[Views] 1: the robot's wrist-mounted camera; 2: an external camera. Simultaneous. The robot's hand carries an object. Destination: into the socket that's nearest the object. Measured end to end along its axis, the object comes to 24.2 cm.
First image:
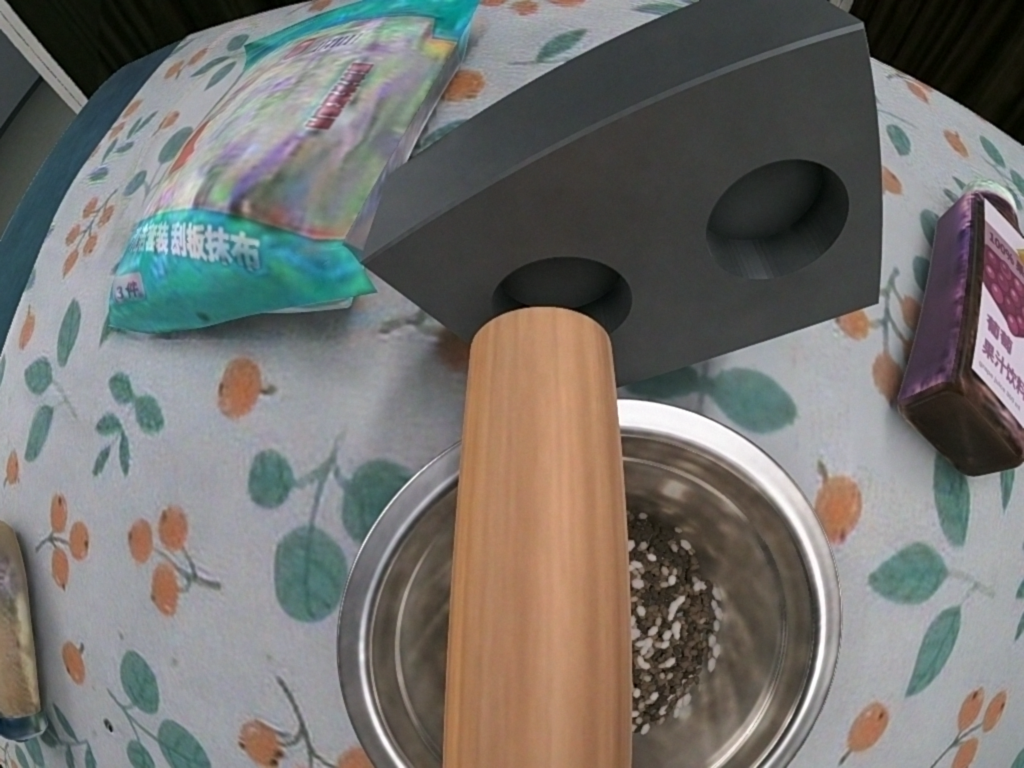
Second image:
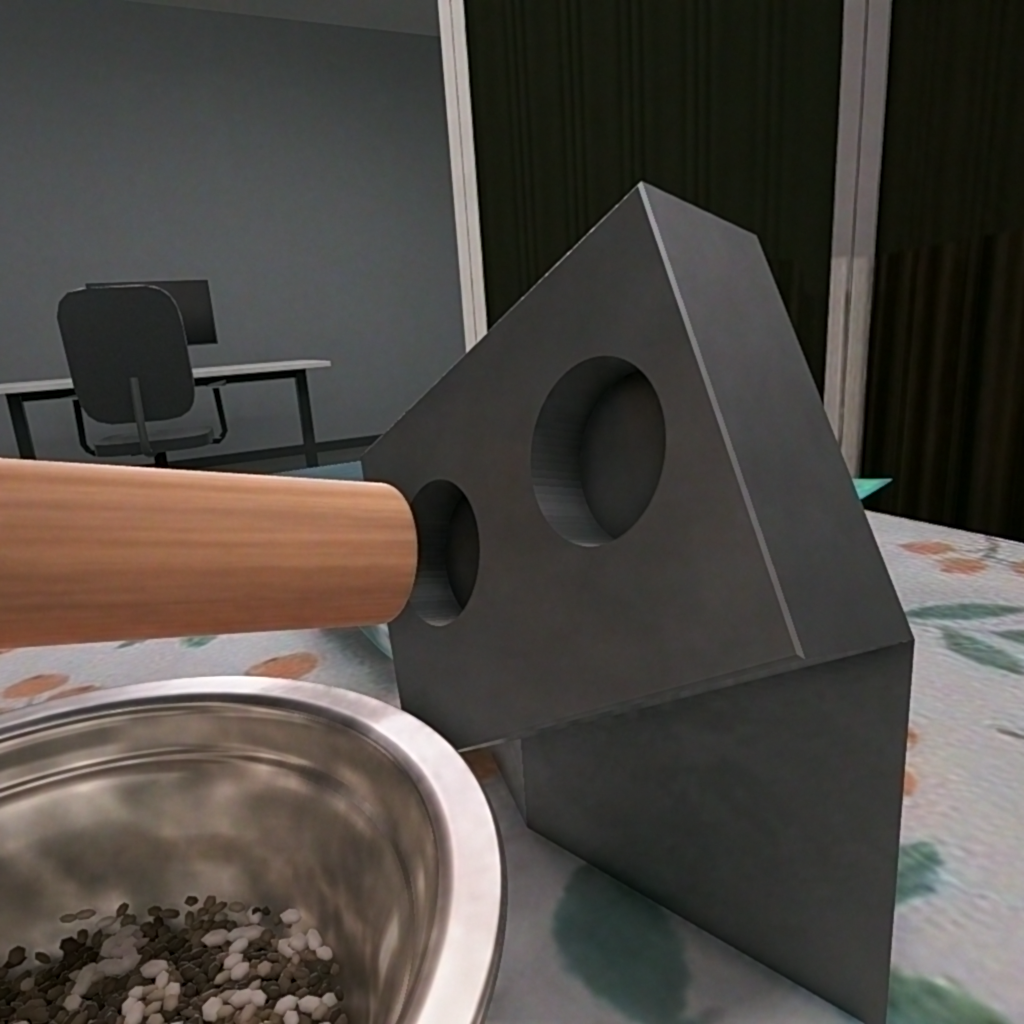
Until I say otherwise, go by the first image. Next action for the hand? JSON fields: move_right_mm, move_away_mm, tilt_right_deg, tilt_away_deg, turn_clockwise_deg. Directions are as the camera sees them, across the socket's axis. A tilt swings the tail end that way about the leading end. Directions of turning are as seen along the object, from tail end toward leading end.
{"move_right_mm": 4.4, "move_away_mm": -1.0, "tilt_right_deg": 1, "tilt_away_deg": 0, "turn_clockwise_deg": 0}
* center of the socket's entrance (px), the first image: (562, 307)
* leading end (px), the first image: (541, 348)
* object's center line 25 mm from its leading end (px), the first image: (542, 476)
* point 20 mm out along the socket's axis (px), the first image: (567, 397)
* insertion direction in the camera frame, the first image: [0.01, -0.86, 0.50]
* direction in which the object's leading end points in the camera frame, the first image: [0.02, -0.86, 0.50]
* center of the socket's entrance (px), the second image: (437, 552)
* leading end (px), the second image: (384, 553)
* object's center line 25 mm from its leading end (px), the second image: (251, 554)
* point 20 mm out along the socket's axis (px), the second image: (340, 552)
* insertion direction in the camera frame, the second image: [0.78, 0.03, 0.63]
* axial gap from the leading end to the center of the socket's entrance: 9 mm
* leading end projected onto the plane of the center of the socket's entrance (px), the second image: (424, 553)
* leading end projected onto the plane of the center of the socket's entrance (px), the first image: (540, 312)
